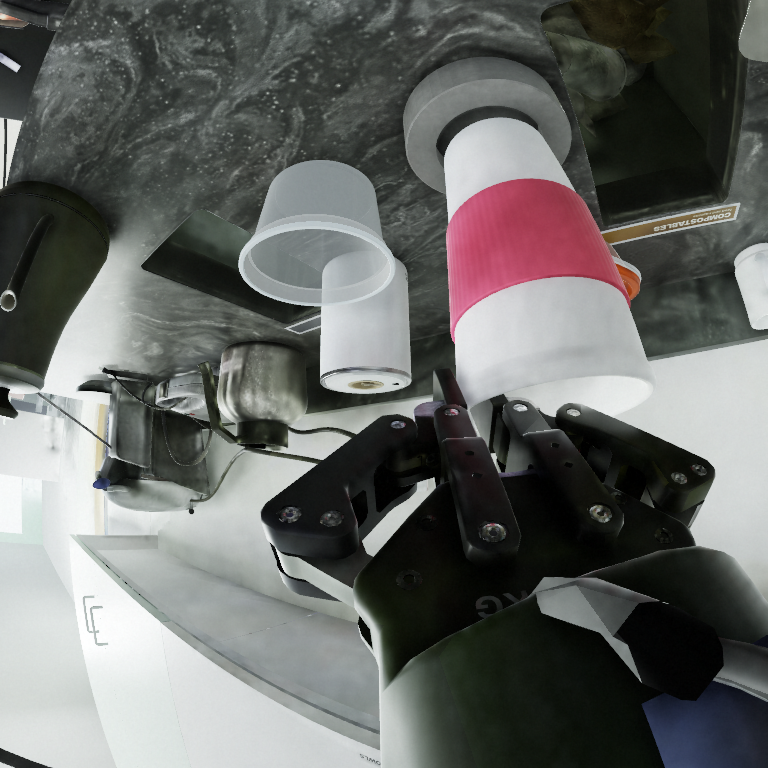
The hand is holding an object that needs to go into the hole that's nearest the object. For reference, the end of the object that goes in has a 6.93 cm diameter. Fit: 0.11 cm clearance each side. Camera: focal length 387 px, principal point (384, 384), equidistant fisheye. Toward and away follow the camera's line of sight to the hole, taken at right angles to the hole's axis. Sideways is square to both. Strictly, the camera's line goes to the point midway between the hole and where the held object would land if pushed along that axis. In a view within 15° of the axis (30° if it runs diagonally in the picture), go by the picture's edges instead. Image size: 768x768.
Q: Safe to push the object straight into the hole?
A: No. Tilt the object's rear end 2° left and 5° away from the camera, pivoting on its leading end. Shift the object 1.8 mm left. Then slide it straight in.
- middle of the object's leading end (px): (496, 160)
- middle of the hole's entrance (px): (490, 148)
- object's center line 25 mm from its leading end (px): (505, 185)
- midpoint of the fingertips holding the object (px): (459, 387)
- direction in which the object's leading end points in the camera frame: [-0.02, -0.94, 0.33]
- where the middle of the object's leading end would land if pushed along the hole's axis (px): (493, 147)
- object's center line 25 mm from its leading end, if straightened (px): (504, 188)
